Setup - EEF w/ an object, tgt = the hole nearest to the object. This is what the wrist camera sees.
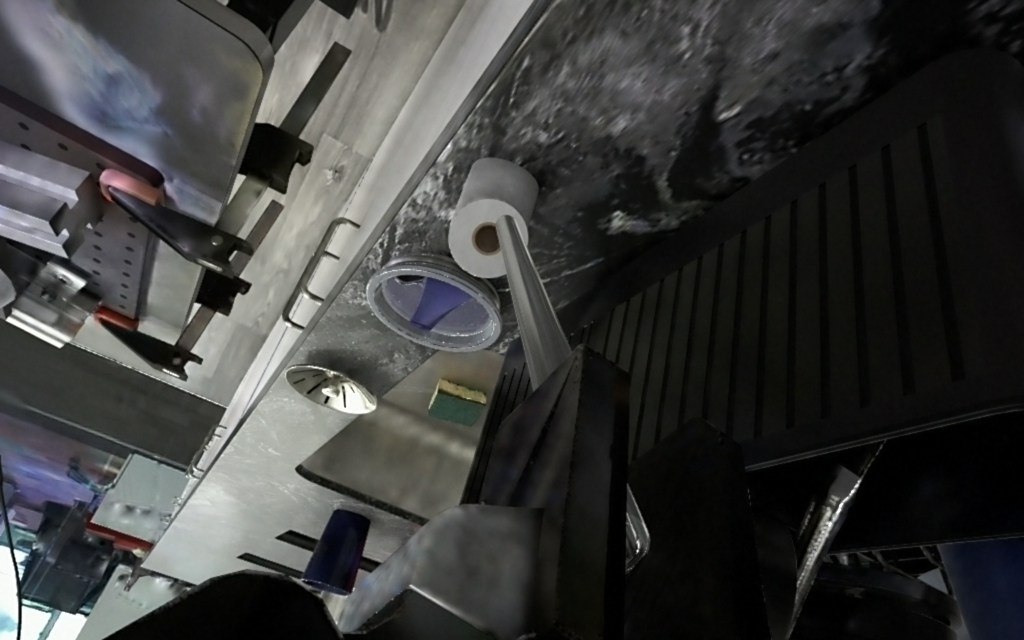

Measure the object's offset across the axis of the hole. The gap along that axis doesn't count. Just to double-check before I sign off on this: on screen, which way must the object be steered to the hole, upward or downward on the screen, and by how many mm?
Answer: Downward, 7.2 mm
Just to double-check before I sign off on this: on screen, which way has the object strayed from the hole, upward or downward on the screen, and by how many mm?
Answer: Upward, 7.2 mm
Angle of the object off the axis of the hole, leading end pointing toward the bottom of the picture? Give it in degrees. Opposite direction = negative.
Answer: -2
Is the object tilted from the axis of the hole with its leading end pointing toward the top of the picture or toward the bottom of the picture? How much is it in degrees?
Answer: 2° up
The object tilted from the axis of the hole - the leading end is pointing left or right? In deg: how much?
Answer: 0°
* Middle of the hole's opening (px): (488, 238)
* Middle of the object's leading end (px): (506, 225)
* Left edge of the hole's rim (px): (474, 239)
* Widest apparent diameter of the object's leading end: 21 px
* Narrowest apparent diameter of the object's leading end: 21 px
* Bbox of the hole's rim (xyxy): [474, 225, 502, 252]
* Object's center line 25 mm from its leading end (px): (509, 236)
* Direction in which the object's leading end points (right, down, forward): [-0.06, -0.31, 0.95]
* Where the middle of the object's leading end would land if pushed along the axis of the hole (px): (505, 222)
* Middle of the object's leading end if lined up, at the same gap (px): (489, 242)
